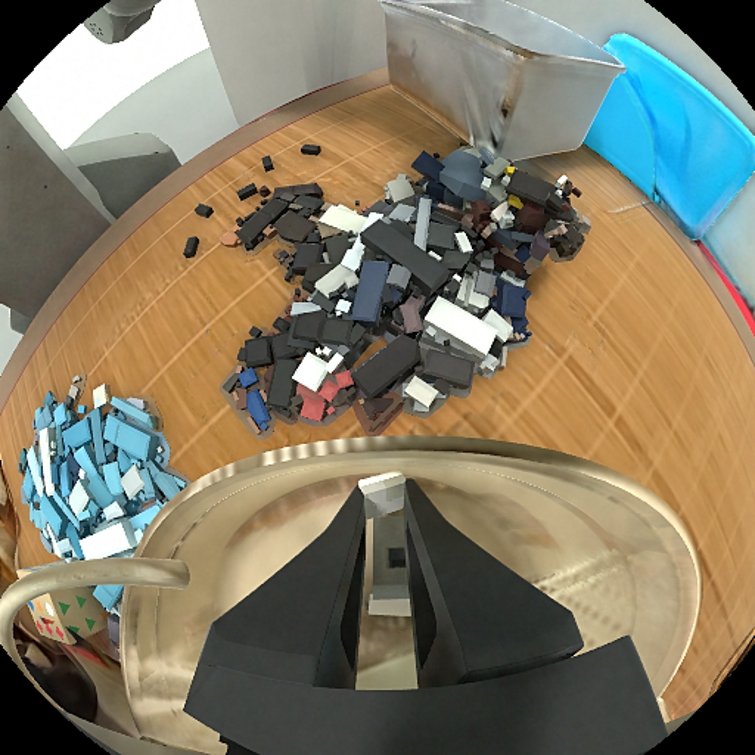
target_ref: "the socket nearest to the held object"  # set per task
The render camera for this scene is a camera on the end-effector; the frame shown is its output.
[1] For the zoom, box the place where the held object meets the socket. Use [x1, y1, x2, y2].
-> [310, 380, 510, 580]
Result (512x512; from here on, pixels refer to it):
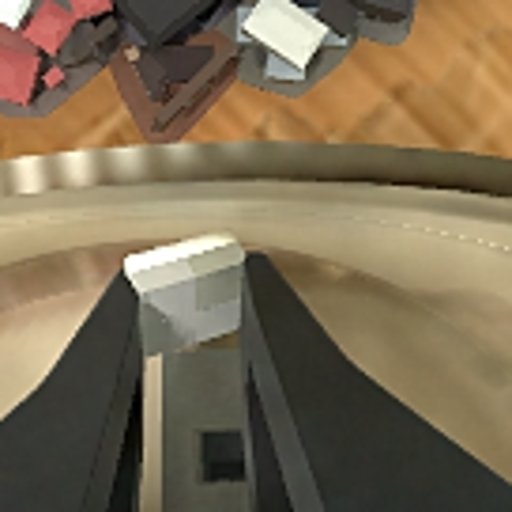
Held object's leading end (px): (186, 326)
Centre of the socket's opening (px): (259, 453)
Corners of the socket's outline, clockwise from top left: (200, 431), (312, 426), (320, 474), (202, 480)
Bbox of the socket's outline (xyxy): [200, 426, 320, 480]
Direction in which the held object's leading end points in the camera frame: [0.02, 0.85, 0.52]
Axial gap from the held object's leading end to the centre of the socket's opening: 28.3 mm
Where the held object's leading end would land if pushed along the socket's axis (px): (186, 442)
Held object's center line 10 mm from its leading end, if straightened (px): (186, 275)
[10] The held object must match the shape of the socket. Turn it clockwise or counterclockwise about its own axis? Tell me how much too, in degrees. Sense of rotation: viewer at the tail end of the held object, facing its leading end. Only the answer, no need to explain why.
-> 20.0 degrees clockwise
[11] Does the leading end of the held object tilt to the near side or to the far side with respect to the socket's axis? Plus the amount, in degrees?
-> 9.0 degrees to the far side
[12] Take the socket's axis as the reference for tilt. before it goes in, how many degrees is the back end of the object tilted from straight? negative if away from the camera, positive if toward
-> +9.0°
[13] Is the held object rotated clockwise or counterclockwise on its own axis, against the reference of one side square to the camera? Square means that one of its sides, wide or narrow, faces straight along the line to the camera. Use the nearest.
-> Counterclockwise
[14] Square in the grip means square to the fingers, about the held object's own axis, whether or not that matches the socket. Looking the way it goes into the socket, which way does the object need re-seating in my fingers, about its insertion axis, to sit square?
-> Clockwise
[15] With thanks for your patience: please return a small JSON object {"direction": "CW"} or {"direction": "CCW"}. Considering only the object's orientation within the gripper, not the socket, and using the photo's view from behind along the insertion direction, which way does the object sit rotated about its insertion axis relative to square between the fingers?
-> {"direction": "CCW"}
